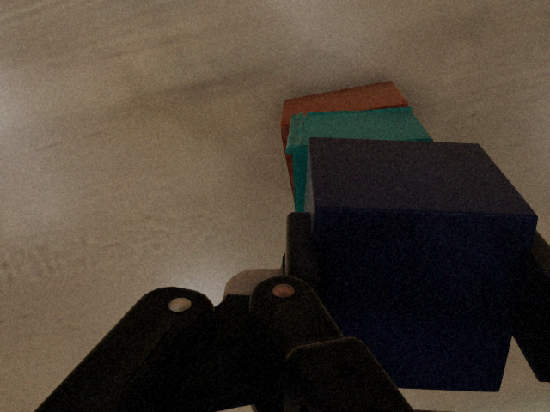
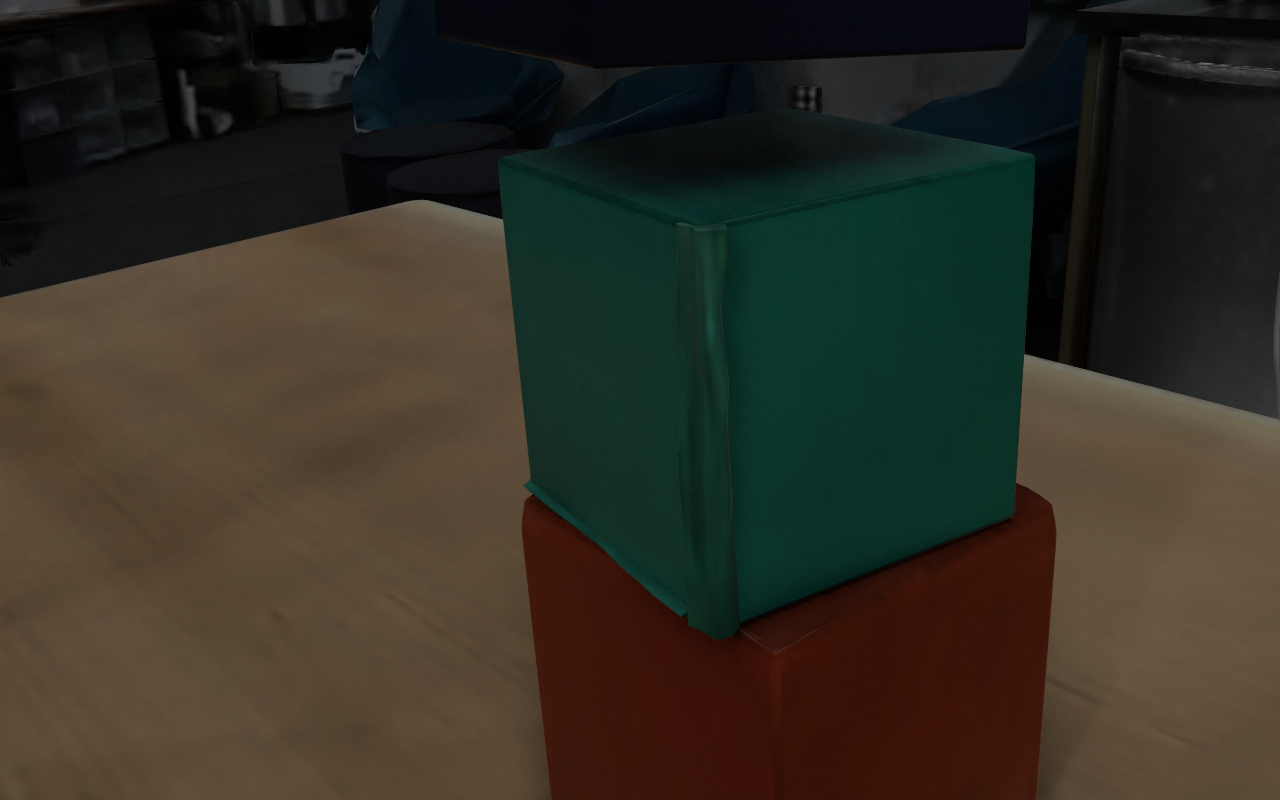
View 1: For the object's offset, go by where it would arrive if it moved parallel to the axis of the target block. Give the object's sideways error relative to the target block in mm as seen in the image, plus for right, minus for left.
+6.8 mm
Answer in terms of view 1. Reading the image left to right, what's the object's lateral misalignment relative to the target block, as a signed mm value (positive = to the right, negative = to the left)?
+6.8 mm
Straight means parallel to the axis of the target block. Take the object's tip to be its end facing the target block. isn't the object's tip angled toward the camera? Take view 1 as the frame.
yes
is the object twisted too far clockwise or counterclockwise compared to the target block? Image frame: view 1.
clockwise
